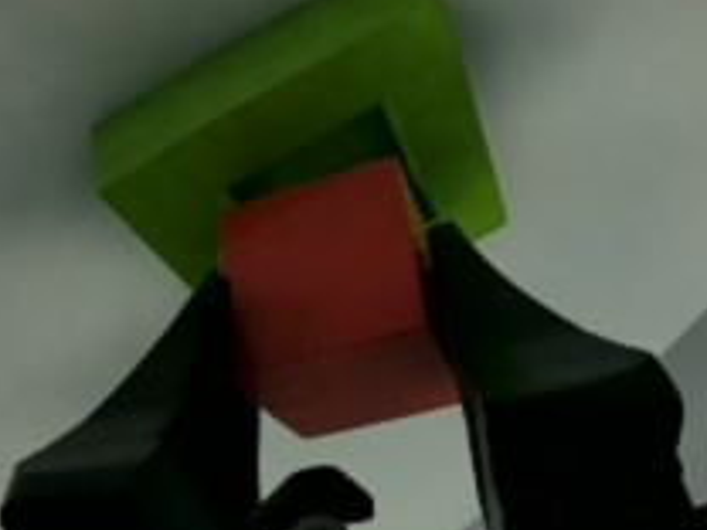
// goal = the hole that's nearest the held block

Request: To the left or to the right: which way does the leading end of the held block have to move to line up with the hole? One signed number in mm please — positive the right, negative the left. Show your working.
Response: Leading end at [336, 234], hole at [336, 207]
Gap along the axis ≈ 9.7 mm
Pushed straight in, it lands at [323, 207]
Its miss has a component of 11.9 px to the left
Scale that way ≈ 4.12 px/mm
Offset = 11.9 / 4.12 = 2.9 mm
Answer: 2.9

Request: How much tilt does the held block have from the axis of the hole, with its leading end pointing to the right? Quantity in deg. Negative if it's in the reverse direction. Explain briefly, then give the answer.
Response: Leading end at [336, 234]
30 mm back along its center line: [349, 349]
If it were straight, that would be at [385, 332]
The difference has a component of 39.8 px to the left
At about 4.84 px/mm, that's 39.8 / 4.84 = 8.2 mm
Its rear end leans asin(8.2 / 30) = 16° that way, so its leading end points to the right
Answer: 16

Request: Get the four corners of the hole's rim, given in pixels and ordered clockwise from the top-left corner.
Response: [211, 196], [389, 96], [439, 216], [293, 297]

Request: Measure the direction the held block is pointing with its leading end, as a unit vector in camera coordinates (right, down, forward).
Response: [-0.15, -0.81, 0.57]

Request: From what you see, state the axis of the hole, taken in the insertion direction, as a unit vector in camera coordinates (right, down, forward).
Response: [-0.40, -0.69, 0.61]

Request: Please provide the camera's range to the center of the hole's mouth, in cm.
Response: 16.4 cm
